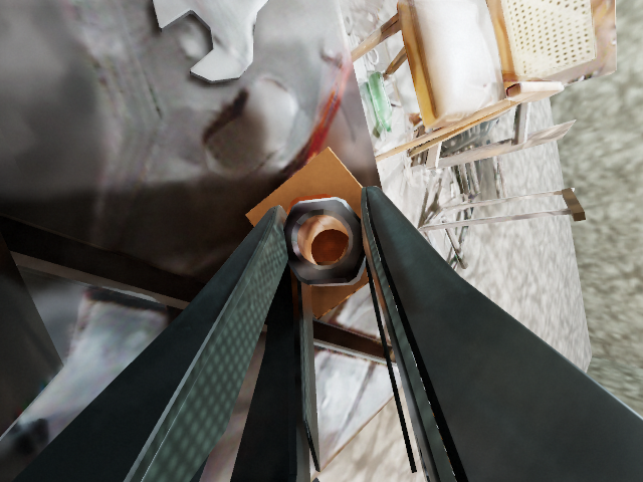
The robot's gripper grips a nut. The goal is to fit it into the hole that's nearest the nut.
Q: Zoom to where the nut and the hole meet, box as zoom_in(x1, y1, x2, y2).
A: zoom_in(230, 140, 460, 370)
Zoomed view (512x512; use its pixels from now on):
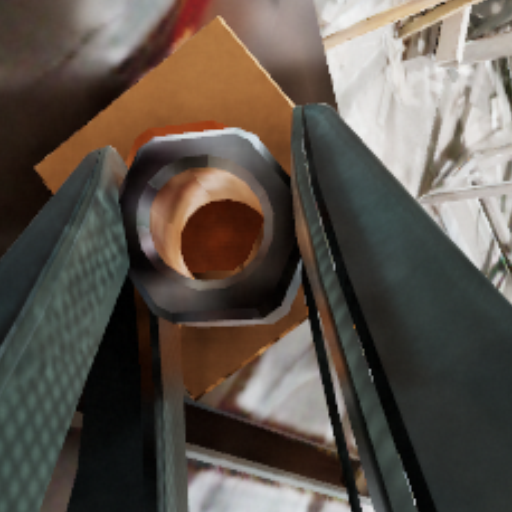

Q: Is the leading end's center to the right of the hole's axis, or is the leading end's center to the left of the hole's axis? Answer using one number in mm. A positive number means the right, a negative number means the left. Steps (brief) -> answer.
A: Leading end at [228, 246], hole at [189, 196]
Gap along the axis ≈ 7.3 mm
Pushed straight in, it lands at [235, 249]
Its miss has a component of 45.6 px to the right
Scale that way ≈ 6.61 px/mm
Offset = 45.6 / 6.61 = 6.9 mm
Answer: 6.9

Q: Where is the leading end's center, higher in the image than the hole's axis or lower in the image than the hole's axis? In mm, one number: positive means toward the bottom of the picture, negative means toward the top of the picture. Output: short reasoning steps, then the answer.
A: Leading end at [228, 246], hole at [189, 196]
Gap along the axis ≈ 7.3 mm
Pushed straight in, it lands at [235, 249]
Its miss has a component of 53.5 px toward the bottom of the picture
Scale that way ≈ 6.68 px/mm
Offset = 53.5 / 6.68 = 8.0 mm
Answer: 8.0

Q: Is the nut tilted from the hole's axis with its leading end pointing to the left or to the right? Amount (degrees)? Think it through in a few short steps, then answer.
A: Leading end at [228, 246]
10 mm back along its center line: [213, 231]
If it were straight, that would be at [215, 241]
The difference has a component of 1.3 px to the left
At about 8.58 px/mm, that's 1.3 / 8.58 = 0.2 mm
Its tail end leans asin(0.2 / 10) = 1° that way, so its leading end points to the right
Answer: 1 degree right

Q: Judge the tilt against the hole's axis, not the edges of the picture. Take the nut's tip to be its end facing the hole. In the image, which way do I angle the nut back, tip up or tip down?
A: Tip up

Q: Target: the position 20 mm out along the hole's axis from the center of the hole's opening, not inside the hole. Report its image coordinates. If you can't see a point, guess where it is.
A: [150, 170]

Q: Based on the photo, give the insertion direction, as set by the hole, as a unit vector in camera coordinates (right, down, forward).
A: [0.20, 0.09, 0.98]

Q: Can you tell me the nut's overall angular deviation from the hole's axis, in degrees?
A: 7
